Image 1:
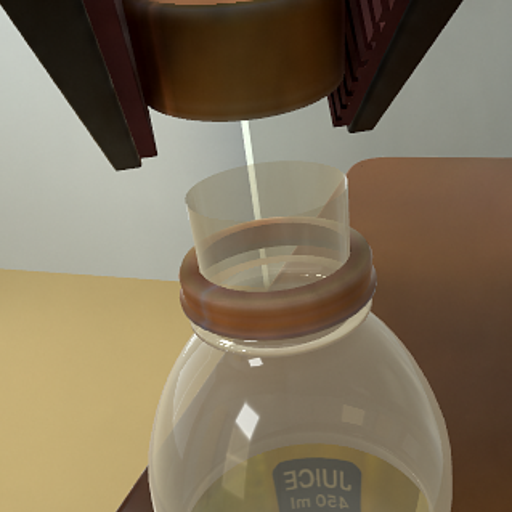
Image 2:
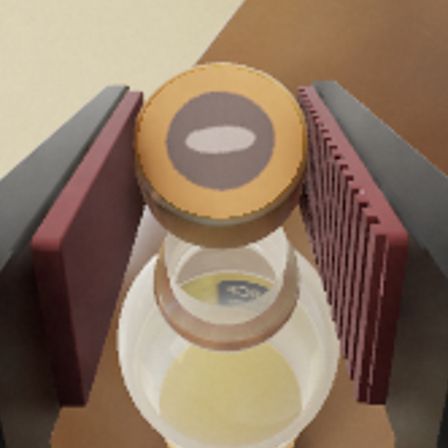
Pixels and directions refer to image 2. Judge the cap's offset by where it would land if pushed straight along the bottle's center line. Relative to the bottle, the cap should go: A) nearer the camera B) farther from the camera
A
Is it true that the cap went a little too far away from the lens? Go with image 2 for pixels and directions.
Yes
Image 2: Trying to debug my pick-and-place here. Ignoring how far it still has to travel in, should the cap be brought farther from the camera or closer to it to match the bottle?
Closer
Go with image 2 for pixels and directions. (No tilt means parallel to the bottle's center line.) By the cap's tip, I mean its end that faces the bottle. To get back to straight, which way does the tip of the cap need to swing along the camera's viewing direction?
Toward the camera
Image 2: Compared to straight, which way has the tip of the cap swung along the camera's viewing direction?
Away from the camera
